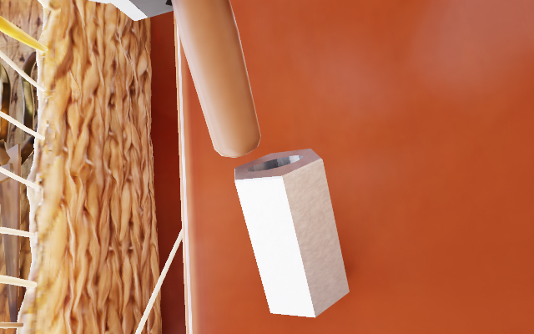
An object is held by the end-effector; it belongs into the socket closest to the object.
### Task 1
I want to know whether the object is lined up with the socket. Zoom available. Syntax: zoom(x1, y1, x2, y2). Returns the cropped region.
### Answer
zoom(140, 0, 370, 230)
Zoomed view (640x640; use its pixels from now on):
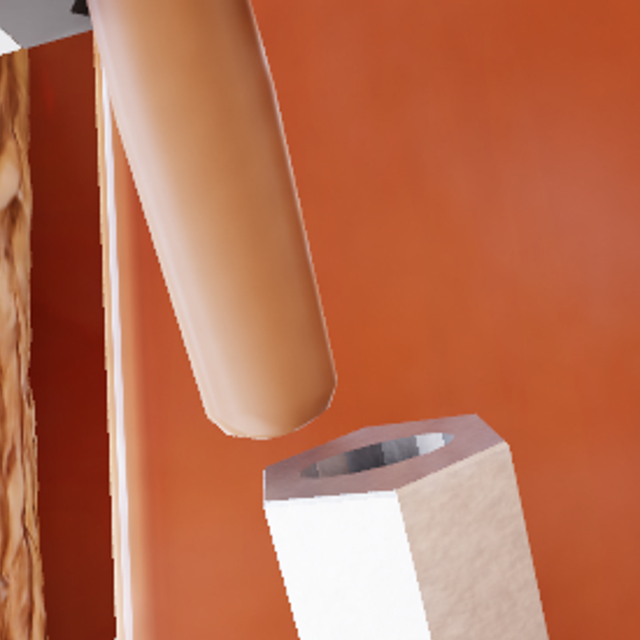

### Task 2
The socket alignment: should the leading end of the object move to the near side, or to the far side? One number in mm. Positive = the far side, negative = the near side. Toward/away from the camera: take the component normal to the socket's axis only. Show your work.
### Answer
Leading end at (280, 427), socket at (377, 455)
Gap along the axis ≈ 4.3 mm
Pushed straight in, it lands at (288, 459)
Its miss has a component of 17.1 px to the far side
Scale that way ≈ 1.99 px/mm
Offset = 17.1 / 1.99 = 8.6 mm
So: -8.6
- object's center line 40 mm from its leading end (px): (194, 97)
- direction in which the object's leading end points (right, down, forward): [0.23, 0.94, 0.26]
